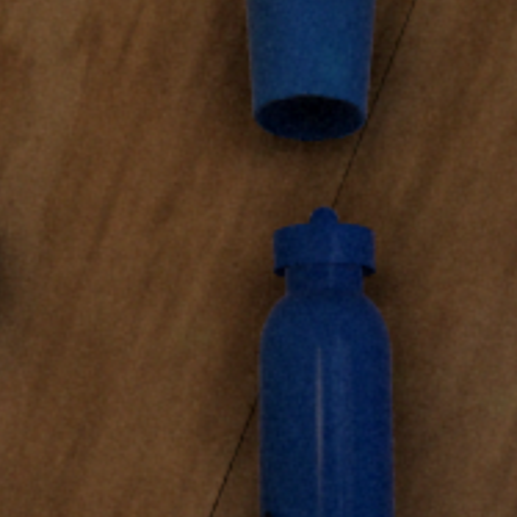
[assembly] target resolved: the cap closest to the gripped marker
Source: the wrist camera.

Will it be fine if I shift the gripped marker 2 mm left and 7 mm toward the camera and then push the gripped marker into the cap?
Not yet. That move goes the wrong way. Swing the gripped marker's back end 4 deg toward the camera, pivoting on its leading end. Move the gripped marker 2 mm left and 7 mm away from the camera. Then push it straight in.
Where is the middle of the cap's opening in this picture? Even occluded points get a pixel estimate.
(310, 119)
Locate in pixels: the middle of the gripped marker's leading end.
(323, 206)
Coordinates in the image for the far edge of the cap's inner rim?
(310, 140)
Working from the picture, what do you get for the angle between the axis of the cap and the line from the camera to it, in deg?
67 deg
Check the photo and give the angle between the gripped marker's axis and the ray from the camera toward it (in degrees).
76 deg
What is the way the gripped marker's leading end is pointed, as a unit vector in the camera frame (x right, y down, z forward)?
[-0.01, -1.00, -0.01]
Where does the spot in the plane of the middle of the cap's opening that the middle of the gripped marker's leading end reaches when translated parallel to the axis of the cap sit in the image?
(324, 97)
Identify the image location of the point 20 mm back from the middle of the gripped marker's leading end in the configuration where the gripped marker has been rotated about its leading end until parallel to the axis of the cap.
(322, 363)
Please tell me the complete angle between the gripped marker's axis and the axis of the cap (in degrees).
4 deg
